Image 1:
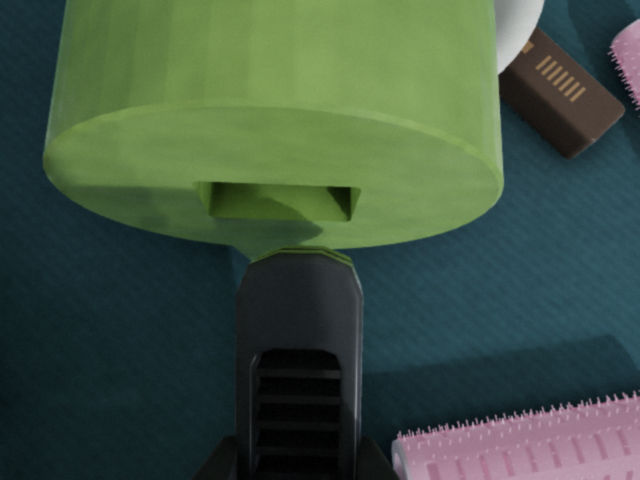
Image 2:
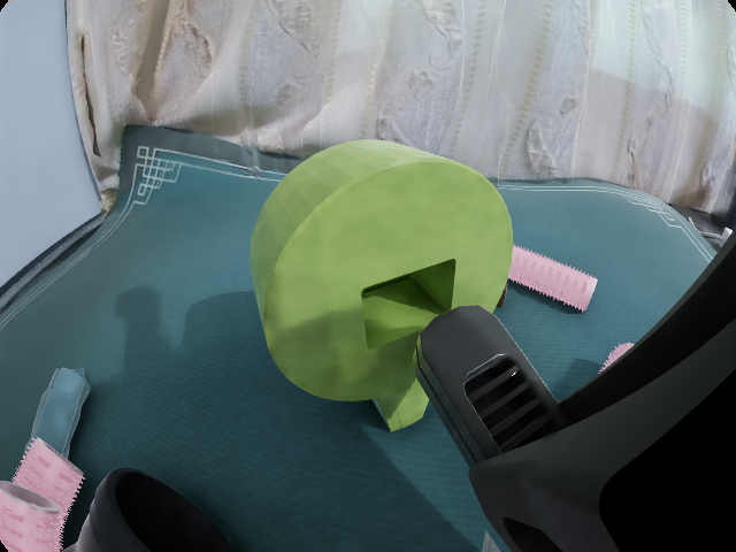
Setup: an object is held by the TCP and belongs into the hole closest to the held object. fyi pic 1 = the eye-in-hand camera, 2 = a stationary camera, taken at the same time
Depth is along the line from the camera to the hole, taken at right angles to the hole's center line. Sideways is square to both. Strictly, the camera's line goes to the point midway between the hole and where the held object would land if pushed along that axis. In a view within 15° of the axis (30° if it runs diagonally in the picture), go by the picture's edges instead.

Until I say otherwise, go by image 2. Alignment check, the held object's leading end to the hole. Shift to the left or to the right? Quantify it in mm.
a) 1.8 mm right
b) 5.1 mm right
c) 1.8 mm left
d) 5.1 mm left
c

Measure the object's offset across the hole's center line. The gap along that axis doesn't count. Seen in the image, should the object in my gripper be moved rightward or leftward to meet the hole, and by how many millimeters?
Leftward, 1.8 mm

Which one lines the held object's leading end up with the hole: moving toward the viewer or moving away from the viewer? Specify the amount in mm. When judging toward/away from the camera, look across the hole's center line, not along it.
5.2 mm toward

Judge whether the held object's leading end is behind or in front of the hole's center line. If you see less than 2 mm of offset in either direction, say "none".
behind

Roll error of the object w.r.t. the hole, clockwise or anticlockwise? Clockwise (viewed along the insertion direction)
anticlockwise

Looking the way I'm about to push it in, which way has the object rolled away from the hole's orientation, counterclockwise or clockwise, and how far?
Counterclockwise, 4°.

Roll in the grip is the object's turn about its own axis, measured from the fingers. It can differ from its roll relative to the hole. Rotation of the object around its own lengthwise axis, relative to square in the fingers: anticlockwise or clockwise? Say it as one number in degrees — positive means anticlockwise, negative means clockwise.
3

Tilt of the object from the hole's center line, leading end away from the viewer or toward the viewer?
toward
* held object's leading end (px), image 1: [302, 248]
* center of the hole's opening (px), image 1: [278, 203]
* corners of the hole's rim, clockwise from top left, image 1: [190, 180], [362, 187], [350, 222], [210, 217]
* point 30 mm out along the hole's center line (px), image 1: [270, 384]
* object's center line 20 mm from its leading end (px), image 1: [301, 361]
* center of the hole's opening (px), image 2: [411, 305]
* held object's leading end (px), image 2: [440, 325]
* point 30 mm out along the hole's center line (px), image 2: [487, 388]
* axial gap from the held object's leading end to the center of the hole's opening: 7.0 mm
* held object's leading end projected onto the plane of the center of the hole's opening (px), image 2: [425, 309]
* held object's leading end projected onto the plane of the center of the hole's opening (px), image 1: [303, 210]

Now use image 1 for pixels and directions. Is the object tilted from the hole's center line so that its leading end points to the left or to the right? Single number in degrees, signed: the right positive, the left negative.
-2

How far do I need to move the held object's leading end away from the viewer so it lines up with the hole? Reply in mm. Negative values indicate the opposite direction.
-3.3

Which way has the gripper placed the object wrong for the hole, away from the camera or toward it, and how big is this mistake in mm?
Away from the camera, 3.3 mm.
